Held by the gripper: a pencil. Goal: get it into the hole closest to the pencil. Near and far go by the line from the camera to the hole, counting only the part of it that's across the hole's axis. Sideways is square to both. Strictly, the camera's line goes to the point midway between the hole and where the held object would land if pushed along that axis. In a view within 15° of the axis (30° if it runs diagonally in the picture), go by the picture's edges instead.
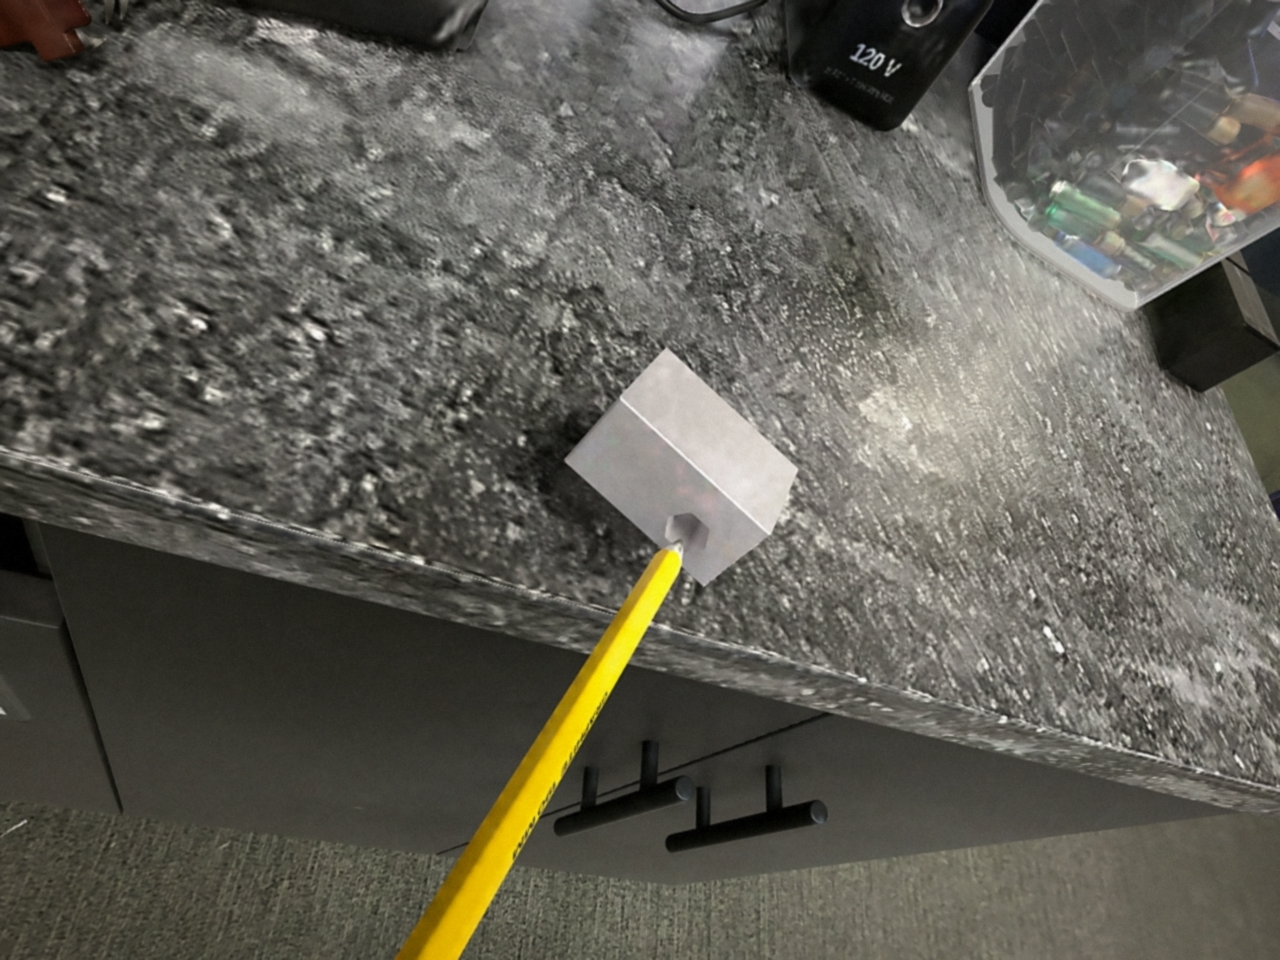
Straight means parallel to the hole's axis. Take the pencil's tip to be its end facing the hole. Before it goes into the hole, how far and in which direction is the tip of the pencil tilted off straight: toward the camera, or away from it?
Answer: 5° away from the camera
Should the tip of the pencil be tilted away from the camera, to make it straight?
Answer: No
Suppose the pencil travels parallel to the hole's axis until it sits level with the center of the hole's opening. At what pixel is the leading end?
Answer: [688, 527]
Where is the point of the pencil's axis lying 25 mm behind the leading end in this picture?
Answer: [649, 591]
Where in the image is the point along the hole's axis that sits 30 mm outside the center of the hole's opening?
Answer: [648, 599]
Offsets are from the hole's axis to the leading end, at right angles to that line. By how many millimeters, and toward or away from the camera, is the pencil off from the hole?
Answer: 2.0 mm toward the camera.
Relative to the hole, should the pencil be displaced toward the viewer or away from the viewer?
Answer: Away from the viewer
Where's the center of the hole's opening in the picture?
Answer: [686, 532]
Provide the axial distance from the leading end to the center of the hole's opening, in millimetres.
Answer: 7.0
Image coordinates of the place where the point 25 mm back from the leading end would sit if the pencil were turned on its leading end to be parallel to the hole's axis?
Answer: [647, 598]
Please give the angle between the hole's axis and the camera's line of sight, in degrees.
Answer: 39
